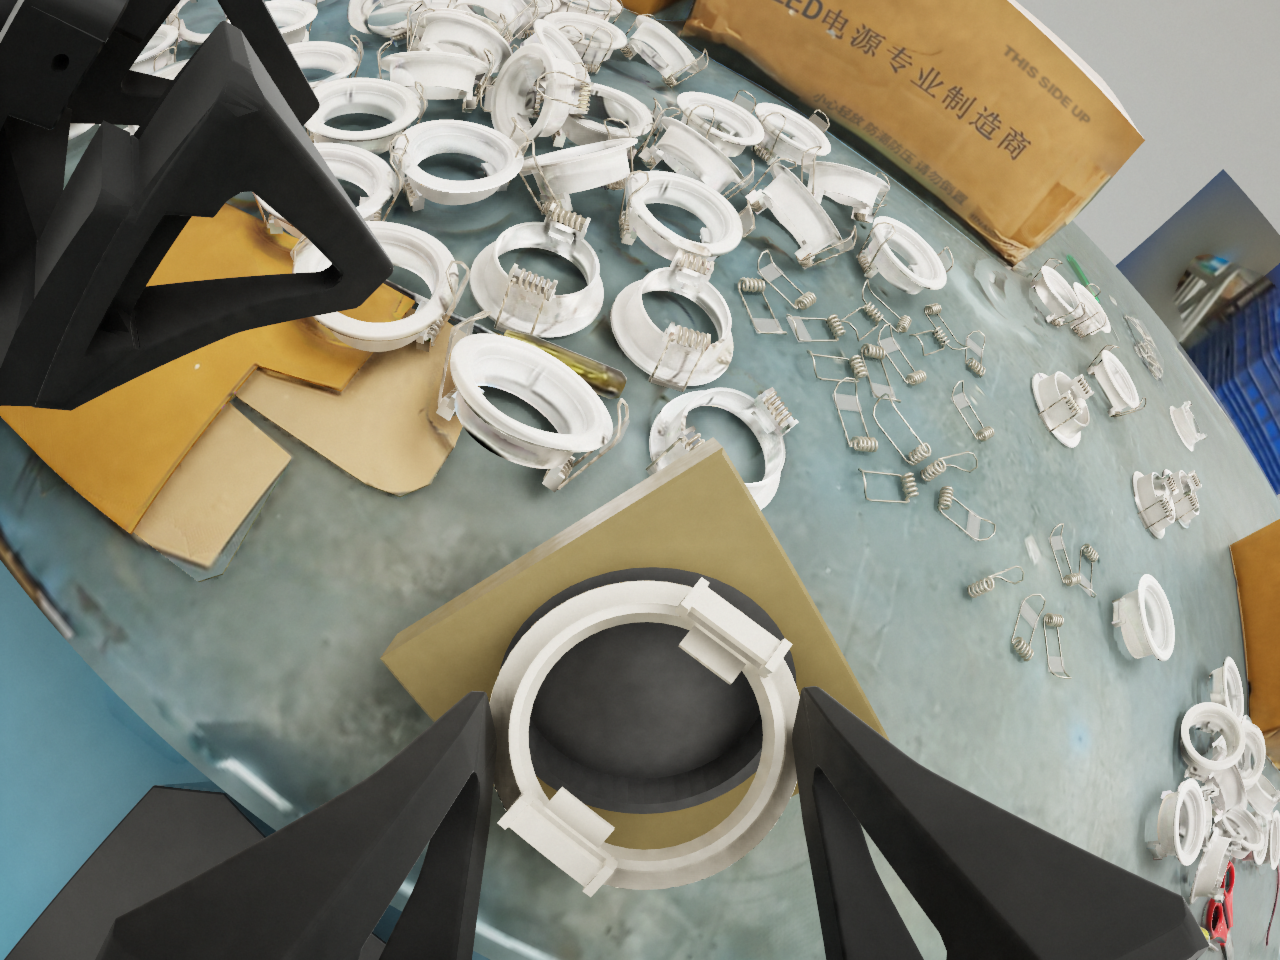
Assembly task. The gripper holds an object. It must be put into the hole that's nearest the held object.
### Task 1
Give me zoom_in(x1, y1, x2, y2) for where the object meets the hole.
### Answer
zoom_in(380, 370, 960, 950)
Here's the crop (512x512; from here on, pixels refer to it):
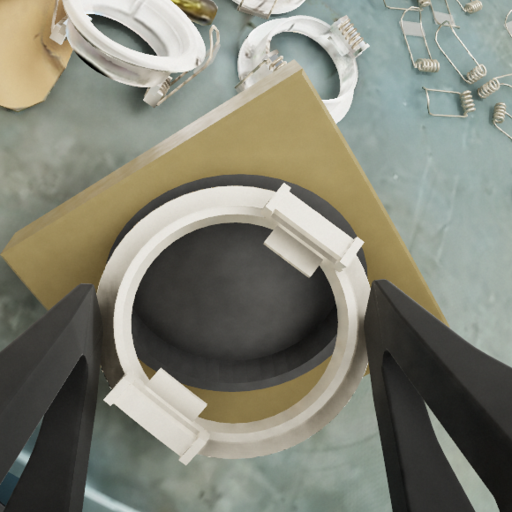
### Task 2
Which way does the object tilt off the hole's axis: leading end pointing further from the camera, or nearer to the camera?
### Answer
further
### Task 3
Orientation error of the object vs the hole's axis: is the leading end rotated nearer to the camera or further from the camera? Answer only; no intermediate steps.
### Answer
further
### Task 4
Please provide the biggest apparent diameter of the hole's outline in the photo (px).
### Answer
237 px
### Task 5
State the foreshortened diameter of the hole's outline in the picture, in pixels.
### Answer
194 px
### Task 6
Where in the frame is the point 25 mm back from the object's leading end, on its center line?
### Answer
(236, 325)
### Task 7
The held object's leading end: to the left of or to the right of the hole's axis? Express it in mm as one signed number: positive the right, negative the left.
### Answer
-1.0
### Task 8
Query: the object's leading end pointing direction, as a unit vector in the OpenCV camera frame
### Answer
[-0.01, 0.39, 0.92]
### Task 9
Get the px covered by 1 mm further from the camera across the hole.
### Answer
3.1
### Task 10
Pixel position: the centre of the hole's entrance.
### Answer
(236, 297)
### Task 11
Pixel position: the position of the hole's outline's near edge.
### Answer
(228, 188)
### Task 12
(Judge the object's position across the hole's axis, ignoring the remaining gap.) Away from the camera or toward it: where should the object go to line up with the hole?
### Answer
Away from it
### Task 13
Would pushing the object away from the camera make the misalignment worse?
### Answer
No
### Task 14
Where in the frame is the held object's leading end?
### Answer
(234, 322)
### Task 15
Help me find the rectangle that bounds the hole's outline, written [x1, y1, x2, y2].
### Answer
[117, 189, 354, 382]
